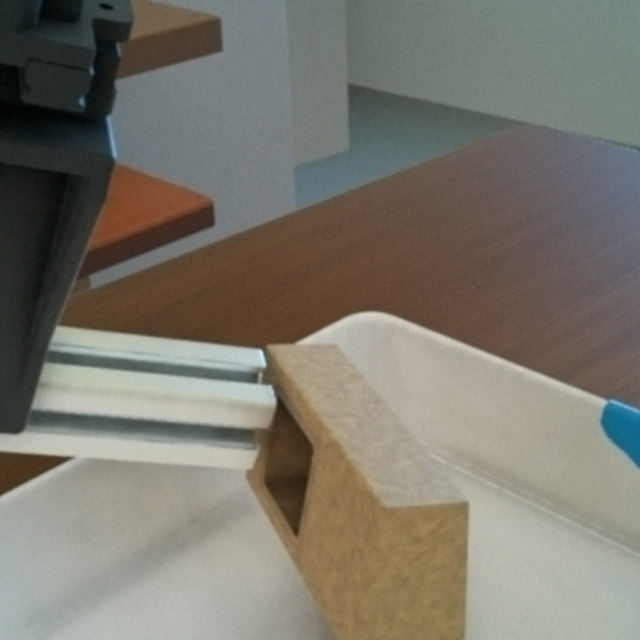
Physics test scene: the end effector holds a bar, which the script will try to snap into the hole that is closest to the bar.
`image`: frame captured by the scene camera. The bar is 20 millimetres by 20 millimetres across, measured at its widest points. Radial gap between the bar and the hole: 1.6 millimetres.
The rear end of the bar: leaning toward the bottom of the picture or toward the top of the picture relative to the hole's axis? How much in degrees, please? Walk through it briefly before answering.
Leading end at (255, 409)
30 mm back along its center line: (125, 396)
If it were straight, that would be at (125, 414)
The difference has a component of 17.5 px toward the top of the picture
At about 4.61 px/mm, that's 17.5 / 4.61 = 3.8 mm
Its rear end leans asin(3.8 / 30) = 7° that way, so its leading end points toward the bottom of the picture
Final answer: 7° up
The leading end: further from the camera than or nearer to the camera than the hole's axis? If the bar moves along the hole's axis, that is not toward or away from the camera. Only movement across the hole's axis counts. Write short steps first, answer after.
Leading end at (255, 409), hole at (287, 465)
Gap along the axis ≈ 3.7 mm
Pushed straight in, it lands at (270, 408)
Its miss has a component of 14.0 px further from the camera
Scale that way ≈ 1.6 px/mm
Offset = 14.0 / 1.6 = 8.8 mm
Final answer: further
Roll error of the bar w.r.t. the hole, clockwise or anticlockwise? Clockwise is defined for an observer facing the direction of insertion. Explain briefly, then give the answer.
Across its leading end, its midline runs from (243, 440) to (268, 375)
Matched to the hole, that would run from (245, 447) to (266, 370)
So it's rolled about 13° clockwise
Final answer: clockwise
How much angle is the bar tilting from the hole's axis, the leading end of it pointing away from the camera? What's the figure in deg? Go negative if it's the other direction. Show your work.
If it were straight, the bar would be seen about 70° from end-on
It's seen about 71° from end-on
Its rear end leans 71 - 70 = 1° further from the camera, so its leading end points nearer to the camera
Final answer: -1
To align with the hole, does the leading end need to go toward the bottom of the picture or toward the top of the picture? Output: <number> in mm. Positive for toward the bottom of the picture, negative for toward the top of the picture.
12.9
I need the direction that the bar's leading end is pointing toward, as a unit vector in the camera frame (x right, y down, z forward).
[0.92, 0.12, 0.36]
